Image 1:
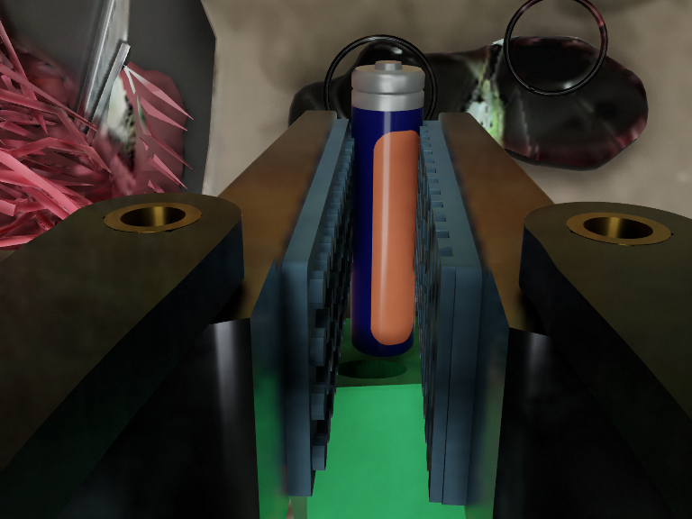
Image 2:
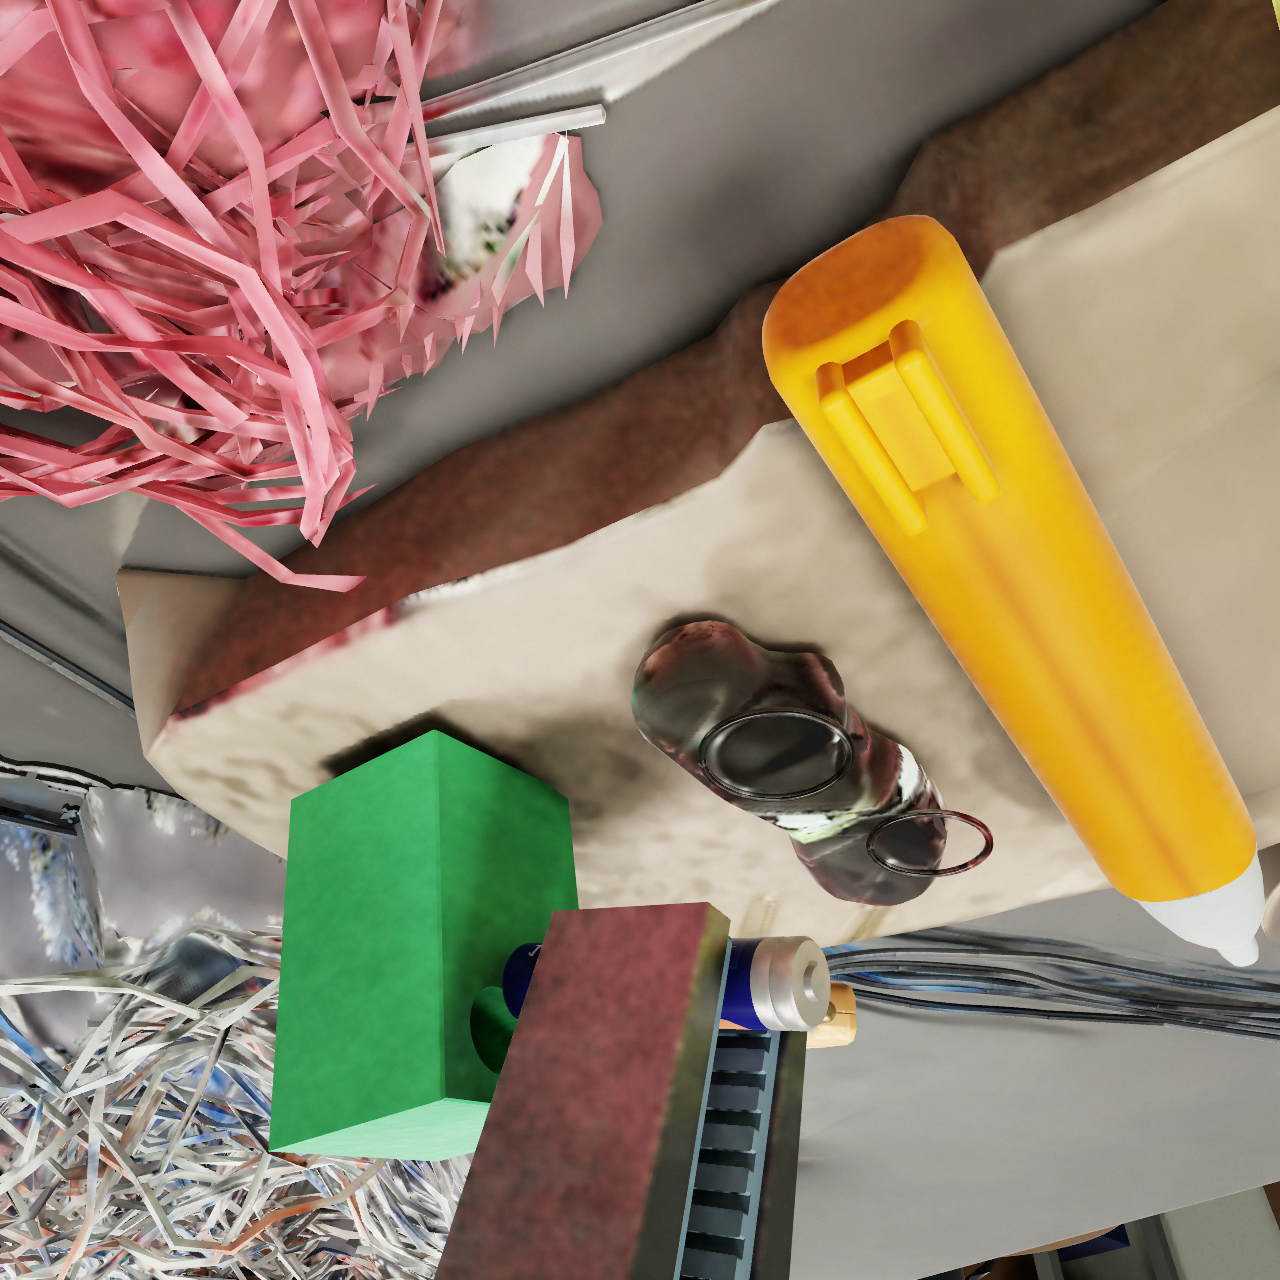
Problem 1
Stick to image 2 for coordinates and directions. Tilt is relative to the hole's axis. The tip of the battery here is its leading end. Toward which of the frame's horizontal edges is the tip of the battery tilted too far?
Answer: Toward the top edge
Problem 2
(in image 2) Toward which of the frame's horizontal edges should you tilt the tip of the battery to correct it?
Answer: Toward the bottom edge
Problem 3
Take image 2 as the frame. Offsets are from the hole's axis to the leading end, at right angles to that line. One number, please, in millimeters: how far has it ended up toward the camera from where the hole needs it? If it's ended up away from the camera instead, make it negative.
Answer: -4.9 mm
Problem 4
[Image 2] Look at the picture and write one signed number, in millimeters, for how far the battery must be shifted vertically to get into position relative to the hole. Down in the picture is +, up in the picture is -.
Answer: +4.7 mm
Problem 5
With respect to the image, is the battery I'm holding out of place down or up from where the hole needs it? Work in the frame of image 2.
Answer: up
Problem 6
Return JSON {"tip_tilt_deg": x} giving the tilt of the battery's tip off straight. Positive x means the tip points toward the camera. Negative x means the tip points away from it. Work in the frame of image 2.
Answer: {"tip_tilt_deg": -7}
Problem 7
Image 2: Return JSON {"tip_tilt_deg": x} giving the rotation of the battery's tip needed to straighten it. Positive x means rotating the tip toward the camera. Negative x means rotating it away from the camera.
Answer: {"tip_tilt_deg": 7}
